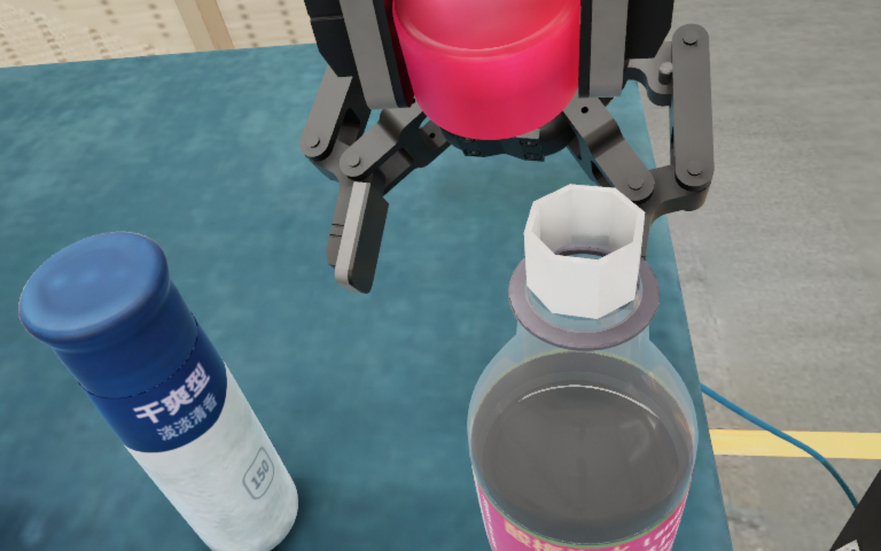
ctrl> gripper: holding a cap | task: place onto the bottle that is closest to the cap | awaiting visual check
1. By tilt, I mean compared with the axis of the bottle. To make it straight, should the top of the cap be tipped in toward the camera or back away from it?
It should be tipped 17 degrees back away from the camera.
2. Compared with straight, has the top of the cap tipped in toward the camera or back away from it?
It has tipped 17 degrees in toward the camera.
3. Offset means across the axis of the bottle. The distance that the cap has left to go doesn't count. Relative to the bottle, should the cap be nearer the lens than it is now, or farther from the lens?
Nearer
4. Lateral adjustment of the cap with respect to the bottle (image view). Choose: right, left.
Right
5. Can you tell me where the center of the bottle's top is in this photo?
(584, 222)
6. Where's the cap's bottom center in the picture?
(495, 70)
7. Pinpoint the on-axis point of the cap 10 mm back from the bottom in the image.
(490, 28)
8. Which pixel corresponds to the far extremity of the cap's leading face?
(495, 7)
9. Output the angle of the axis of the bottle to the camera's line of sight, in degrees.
47
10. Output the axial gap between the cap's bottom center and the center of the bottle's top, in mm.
33.2
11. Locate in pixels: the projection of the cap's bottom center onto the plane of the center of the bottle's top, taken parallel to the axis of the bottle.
(506, 211)
